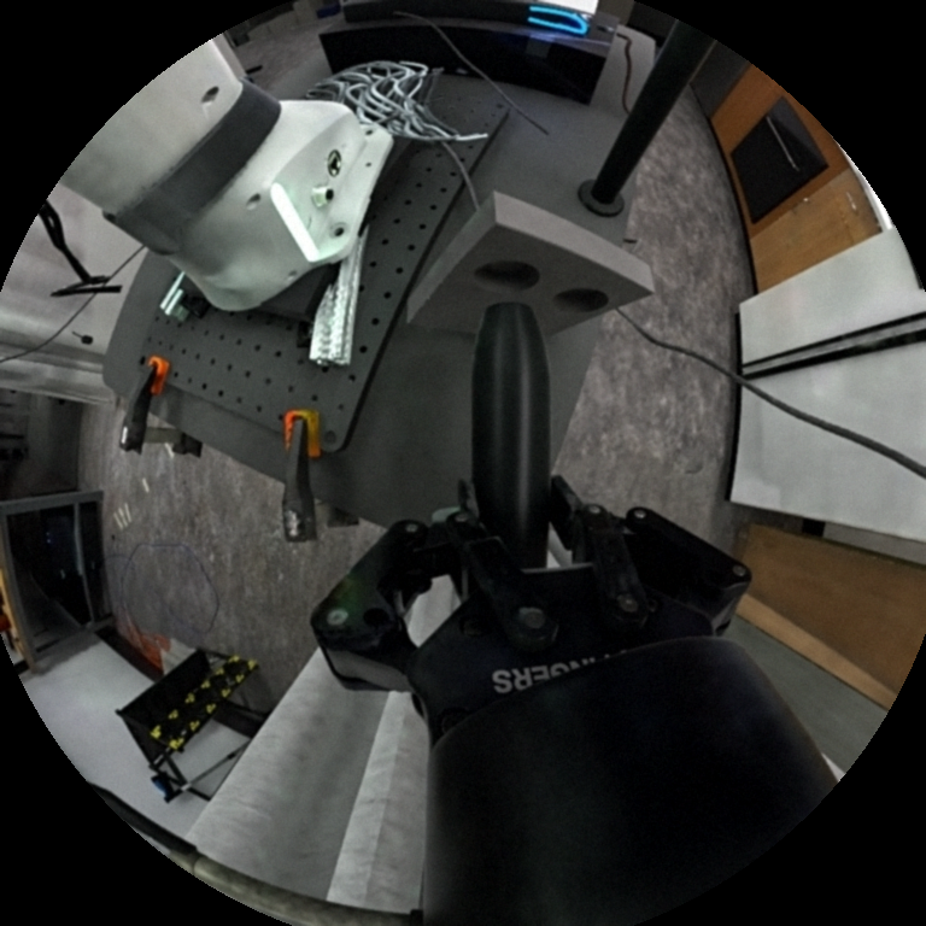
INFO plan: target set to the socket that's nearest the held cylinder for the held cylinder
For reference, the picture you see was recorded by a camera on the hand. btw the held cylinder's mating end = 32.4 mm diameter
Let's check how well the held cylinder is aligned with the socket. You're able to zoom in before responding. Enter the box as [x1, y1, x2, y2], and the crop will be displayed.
[340, 230, 700, 590]
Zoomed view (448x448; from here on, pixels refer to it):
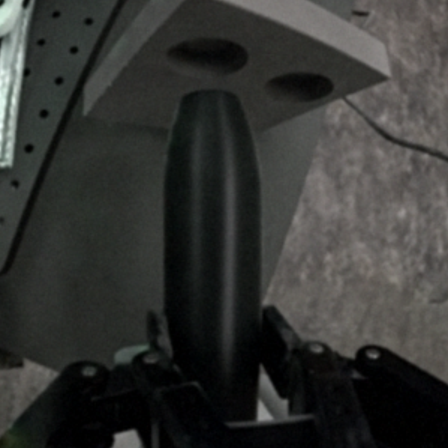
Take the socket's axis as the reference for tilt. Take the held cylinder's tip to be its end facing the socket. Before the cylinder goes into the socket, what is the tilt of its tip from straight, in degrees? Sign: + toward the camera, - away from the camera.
+4°
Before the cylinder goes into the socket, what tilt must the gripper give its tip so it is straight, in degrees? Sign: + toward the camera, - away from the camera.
-4°
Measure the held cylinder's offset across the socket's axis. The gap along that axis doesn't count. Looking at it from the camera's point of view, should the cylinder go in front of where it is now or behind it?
behind
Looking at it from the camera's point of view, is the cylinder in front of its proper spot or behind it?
front
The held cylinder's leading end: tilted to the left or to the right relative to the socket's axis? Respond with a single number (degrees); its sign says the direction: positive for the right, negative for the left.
1
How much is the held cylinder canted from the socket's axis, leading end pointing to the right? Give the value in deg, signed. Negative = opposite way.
1
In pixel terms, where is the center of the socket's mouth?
(206, 59)
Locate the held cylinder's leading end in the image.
(209, 98)
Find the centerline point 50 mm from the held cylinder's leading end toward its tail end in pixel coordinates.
(212, 219)
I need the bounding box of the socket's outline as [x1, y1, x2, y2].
[164, 37, 248, 77]
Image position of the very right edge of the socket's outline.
(248, 58)
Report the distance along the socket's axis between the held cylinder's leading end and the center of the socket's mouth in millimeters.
19.9 mm
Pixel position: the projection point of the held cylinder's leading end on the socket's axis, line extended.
(208, 100)
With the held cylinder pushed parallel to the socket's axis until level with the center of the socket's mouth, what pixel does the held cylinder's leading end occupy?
(207, 56)
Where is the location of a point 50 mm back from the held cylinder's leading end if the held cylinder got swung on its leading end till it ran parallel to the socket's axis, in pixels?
(214, 218)
